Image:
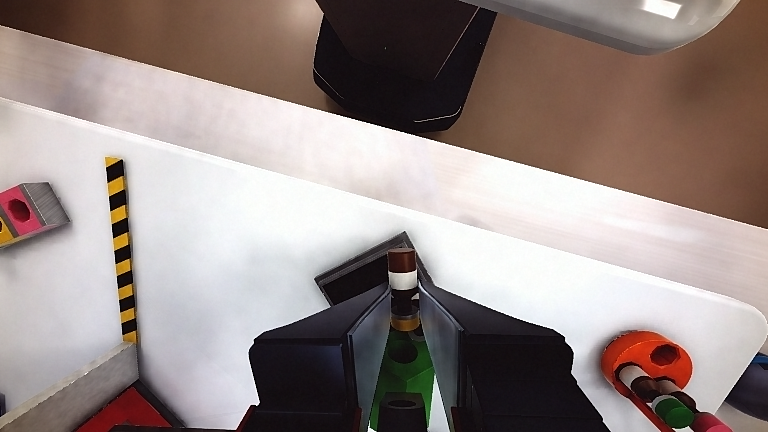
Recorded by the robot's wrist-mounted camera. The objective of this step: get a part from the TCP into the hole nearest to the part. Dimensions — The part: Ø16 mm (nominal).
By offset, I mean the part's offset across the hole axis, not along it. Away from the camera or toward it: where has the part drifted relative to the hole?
Toward it
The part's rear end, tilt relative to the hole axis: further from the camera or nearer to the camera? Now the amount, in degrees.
Further, 9°
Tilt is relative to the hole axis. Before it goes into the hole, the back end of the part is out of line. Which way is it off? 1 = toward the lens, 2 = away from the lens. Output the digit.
2
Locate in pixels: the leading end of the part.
(405, 324)
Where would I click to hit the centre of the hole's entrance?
(402, 351)
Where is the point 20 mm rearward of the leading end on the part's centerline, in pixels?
(403, 289)
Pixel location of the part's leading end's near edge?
(404, 331)
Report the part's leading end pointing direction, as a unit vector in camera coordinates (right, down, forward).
[0.06, 1.00, 0.02]
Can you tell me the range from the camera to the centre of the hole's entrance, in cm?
16.4 cm
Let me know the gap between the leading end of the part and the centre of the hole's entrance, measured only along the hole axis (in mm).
21.2 mm
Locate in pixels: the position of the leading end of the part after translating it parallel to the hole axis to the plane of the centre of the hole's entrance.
(402, 356)
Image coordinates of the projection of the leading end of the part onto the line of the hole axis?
(404, 319)
